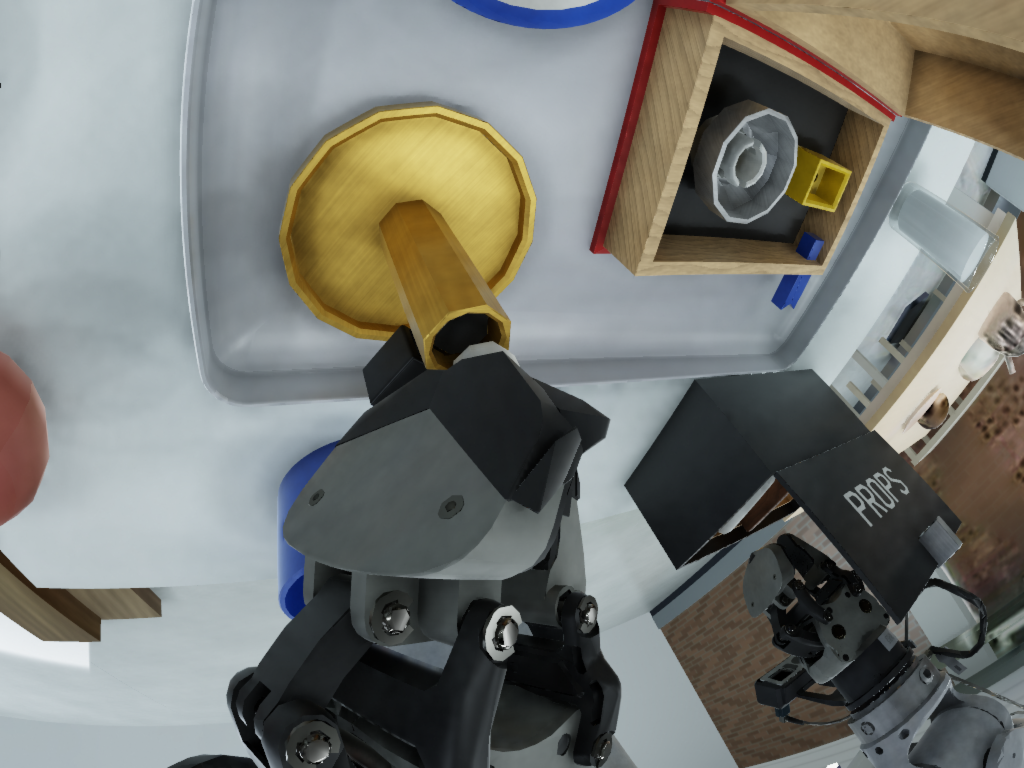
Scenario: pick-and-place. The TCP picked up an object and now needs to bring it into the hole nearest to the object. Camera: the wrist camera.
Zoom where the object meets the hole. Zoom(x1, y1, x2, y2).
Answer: zoom(410, 290, 560, 440)
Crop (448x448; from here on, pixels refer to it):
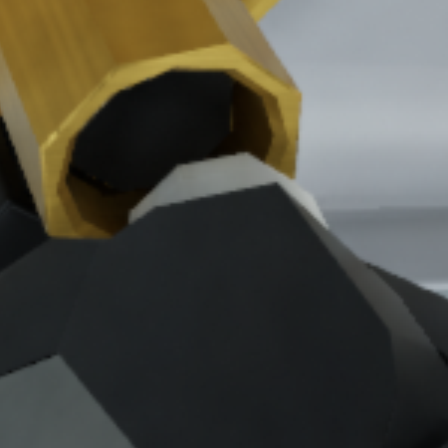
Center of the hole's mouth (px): [174, 165]
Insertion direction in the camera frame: [-0.37, -0.67, 0.64]
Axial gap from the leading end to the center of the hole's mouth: 3.2 mm
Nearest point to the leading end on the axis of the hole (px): [186, 188]
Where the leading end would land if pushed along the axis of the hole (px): [198, 194]
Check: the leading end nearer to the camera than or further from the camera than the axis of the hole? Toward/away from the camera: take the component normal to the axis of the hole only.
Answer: Further
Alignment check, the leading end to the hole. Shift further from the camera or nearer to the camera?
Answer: Nearer
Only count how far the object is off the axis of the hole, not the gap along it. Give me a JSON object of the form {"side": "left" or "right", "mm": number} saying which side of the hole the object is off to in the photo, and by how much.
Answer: {"side": "right", "mm": 0.7}
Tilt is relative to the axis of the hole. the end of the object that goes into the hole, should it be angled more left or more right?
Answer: left
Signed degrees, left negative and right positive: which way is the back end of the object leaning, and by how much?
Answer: -3°
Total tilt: 3 degrees
